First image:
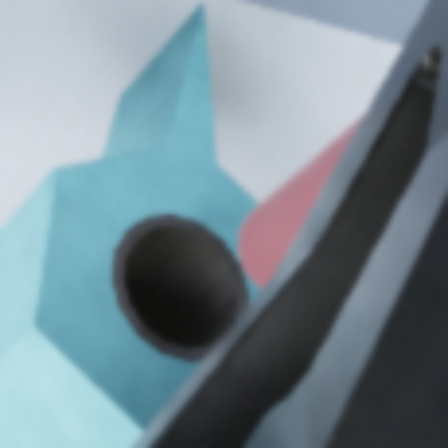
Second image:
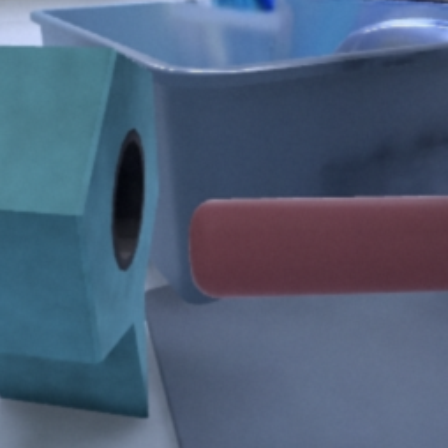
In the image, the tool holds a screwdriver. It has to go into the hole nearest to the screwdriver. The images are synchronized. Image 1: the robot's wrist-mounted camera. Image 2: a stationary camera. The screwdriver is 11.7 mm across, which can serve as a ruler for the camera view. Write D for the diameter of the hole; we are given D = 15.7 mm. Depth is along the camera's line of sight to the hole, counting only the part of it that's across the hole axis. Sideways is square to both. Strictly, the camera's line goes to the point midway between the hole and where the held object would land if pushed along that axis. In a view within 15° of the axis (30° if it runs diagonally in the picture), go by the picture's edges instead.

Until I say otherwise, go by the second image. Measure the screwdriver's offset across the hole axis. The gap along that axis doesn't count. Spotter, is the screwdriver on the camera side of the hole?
Yes

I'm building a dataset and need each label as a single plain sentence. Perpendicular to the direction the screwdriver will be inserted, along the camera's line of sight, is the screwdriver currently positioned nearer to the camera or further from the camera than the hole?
It is positioned nearer to the camera.

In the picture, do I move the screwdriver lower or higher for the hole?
Move it higher in the picture.

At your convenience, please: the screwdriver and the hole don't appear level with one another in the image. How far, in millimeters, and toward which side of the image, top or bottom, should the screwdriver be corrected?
Toward the top, 5.6 mm

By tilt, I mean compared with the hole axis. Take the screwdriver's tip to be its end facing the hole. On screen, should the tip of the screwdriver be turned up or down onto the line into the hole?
up

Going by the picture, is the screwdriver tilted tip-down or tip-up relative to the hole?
tip-down
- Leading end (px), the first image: [273, 257]
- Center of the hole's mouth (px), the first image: [181, 285]
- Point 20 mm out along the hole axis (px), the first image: [262, 208]
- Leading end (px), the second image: [191, 248]
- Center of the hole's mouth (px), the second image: [130, 199]
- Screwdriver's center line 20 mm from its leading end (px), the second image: [364, 246]
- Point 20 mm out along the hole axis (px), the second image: [283, 210]
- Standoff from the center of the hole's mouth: 9.3 mm
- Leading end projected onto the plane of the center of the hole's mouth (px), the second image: [117, 242]
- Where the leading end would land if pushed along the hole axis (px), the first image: [235, 291]
